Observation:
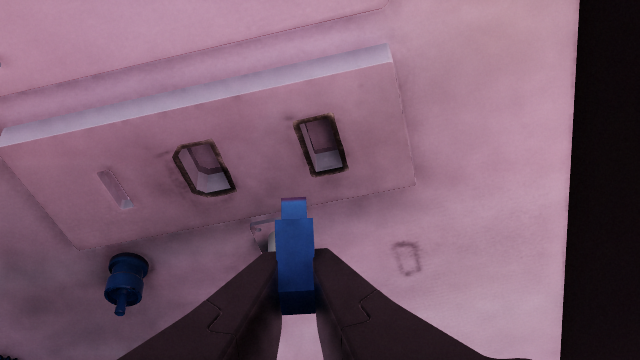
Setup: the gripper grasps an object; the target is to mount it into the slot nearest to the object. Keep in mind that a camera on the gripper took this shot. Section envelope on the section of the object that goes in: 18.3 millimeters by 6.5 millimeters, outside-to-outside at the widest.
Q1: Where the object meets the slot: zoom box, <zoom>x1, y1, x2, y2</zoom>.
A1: <zoom>150, 70, 430, 350</zoom>
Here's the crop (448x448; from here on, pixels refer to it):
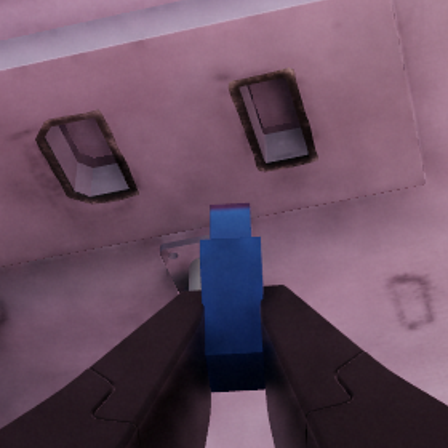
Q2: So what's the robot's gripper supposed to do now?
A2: Roll the object 12° counterclockwise, as seen from its back end. Move the object 0.8 cm right and 0.1 cm to the near side. Then push it straight in.
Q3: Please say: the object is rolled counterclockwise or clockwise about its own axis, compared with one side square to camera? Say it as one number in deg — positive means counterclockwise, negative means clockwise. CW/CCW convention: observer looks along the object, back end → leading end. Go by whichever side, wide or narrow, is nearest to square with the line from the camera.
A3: 2
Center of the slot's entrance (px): (275, 123)
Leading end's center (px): (233, 241)
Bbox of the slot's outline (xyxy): [237, 76, 310, 166]
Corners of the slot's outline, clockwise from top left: (237, 86), (286, 76), (310, 157), (265, 166)
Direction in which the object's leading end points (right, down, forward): [-0.04, -0.70, 0.72]
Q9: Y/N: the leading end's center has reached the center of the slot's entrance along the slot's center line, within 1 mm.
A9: No
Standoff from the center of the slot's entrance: 2.7 cm
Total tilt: 1°
